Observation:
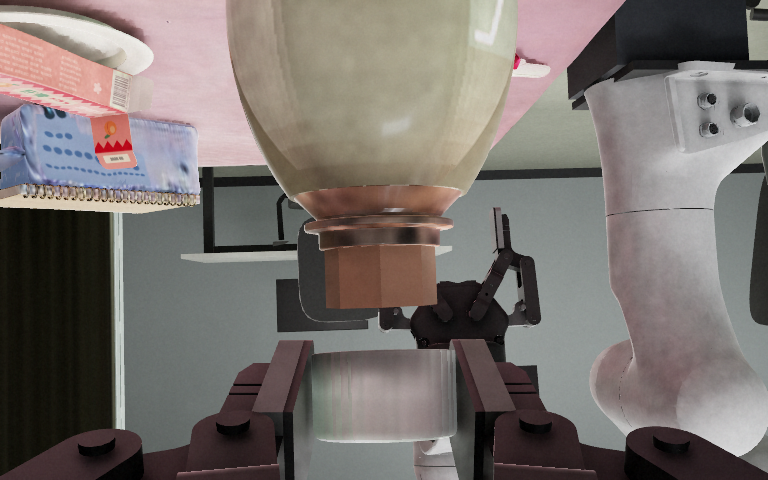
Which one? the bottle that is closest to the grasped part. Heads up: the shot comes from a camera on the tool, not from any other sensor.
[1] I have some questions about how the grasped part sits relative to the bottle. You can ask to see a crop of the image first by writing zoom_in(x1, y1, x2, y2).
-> zoom_in(270, 250, 490, 470)
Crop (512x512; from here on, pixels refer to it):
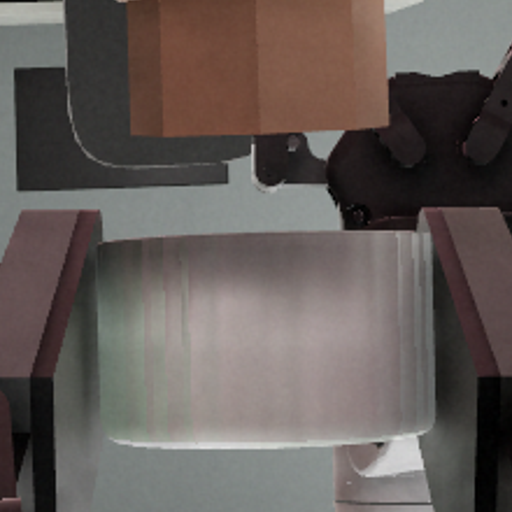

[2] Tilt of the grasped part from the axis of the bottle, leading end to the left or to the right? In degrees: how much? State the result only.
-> 0 degrees

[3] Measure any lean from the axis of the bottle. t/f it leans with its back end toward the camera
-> true

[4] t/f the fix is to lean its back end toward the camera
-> false
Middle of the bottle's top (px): (260, 131)
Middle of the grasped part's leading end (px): (264, 239)
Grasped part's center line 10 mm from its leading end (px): (268, 358)
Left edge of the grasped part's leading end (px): (96, 243)
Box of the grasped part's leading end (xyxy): [96, 229, 433, 246]
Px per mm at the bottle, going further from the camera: 0.3
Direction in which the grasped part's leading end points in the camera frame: [-0.03, -0.98, 0.19]
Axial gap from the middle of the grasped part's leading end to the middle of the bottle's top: 9 mm
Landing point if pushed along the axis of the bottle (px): (261, 134)
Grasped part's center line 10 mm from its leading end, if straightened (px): (268, 357)
